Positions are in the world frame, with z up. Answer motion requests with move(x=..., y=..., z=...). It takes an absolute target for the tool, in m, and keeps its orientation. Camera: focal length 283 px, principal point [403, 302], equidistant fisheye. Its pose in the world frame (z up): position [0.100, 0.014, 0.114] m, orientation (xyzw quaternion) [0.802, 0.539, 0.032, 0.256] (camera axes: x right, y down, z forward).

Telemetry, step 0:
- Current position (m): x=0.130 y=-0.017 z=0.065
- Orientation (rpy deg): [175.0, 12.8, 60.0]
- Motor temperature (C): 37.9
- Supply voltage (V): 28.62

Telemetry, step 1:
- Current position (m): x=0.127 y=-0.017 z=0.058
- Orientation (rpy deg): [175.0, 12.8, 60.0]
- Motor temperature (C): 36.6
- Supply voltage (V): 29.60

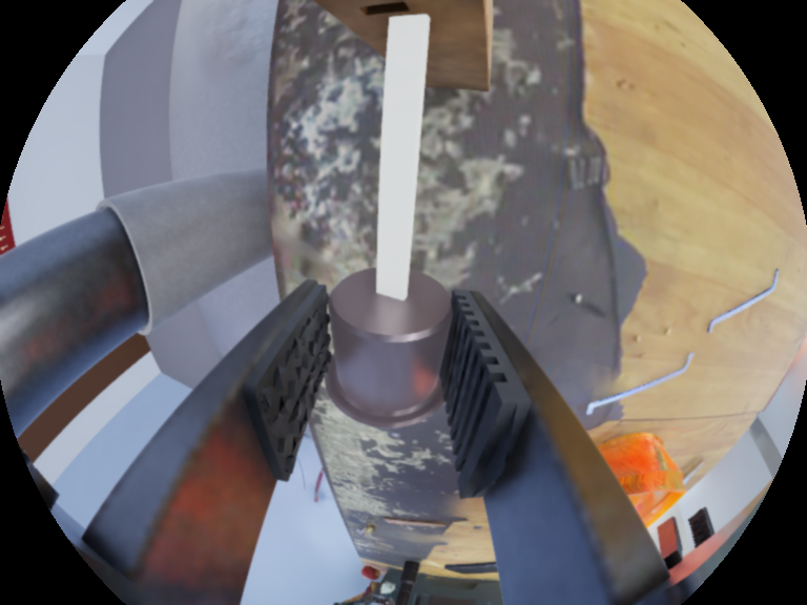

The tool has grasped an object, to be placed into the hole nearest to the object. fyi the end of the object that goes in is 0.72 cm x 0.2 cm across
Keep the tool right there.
move(x=0.127, y=-0.017, z=0.058)
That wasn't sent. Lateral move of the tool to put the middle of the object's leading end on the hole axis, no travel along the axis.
move(x=0.124, y=-0.022, z=0.057)
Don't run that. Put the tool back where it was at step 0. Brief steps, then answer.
Now at x=0.127 y=-0.017 z=0.058
Move by x=0.003 y=0.000 z=0.007
x: 0.127 + 0.003 = 0.130
y: -0.017 + 0.000 = -0.017
z: 0.058 + 0.007 = 0.065
Answer: move(x=0.130, y=-0.017, z=0.065)
